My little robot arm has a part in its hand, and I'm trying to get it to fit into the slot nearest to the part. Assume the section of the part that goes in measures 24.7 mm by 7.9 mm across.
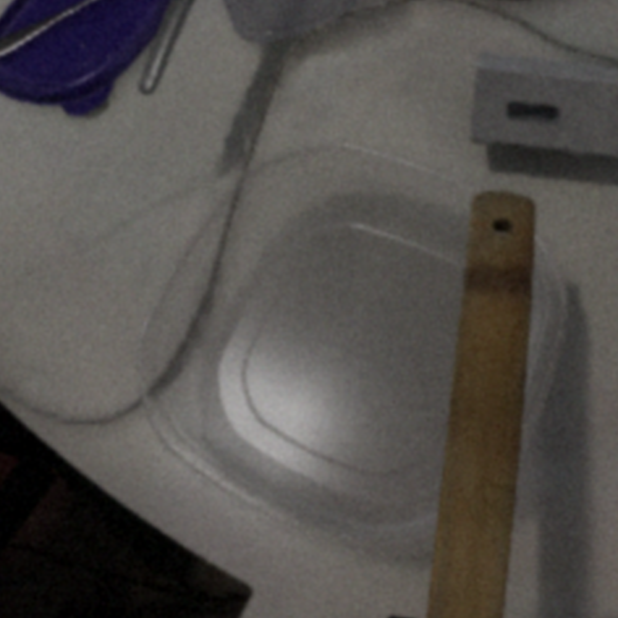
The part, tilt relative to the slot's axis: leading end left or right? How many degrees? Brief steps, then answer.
Leading end at [504, 196]
50 mm back along its center line: [495, 300]
If it were straight, that would be at [497, 280]
The difference has a component of 1.3 px left
At about 2.98 px/mm, that's 1.3 / 2.98 = 0.4 mm
Its rear end leans asin(0.4 / 50) = 0° that way
So: 0°

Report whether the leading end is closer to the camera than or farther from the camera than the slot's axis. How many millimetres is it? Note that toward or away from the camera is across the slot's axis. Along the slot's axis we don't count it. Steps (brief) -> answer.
Leading end at [504, 196], slot at [533, 113]
Gap along the axis ≈ 73.0 mm
Pushed straight in, it lands at [510, 115]
Its miss has a component of 3.0 px farther from the camera
Scale that way ≈ 1.79 px/mm
Offset = 3.0 / 1.79 = 1.7 mm
So: Farther, 1.7 mm

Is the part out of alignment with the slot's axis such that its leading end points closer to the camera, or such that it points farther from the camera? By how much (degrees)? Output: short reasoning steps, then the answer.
Leading end at [504, 196]
50 mm back along its center line: [495, 300]
If it were straight, that would be at [497, 280]
The difference has a component of 22.8 px farther from the camera
At about 2.16 px/mm, that's 22.8 / 2.16 = 10.6 mm
Its rear end leans asin(10.6 / 50) = 12° that way, so its leading end points closer to the camera
So: Closer, 12°

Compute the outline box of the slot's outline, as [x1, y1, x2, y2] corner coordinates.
[505, 101, 561, 125]
